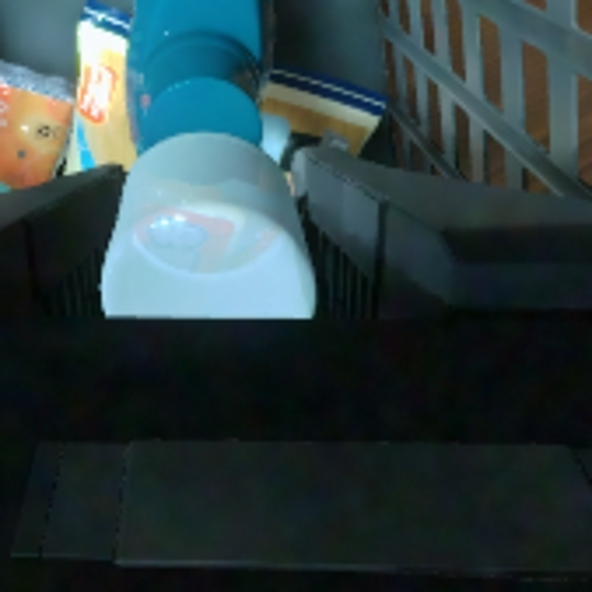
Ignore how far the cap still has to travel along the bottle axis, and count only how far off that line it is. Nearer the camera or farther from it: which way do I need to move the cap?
Nearer the camera.
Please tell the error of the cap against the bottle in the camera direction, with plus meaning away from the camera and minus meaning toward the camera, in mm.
+5.1 mm
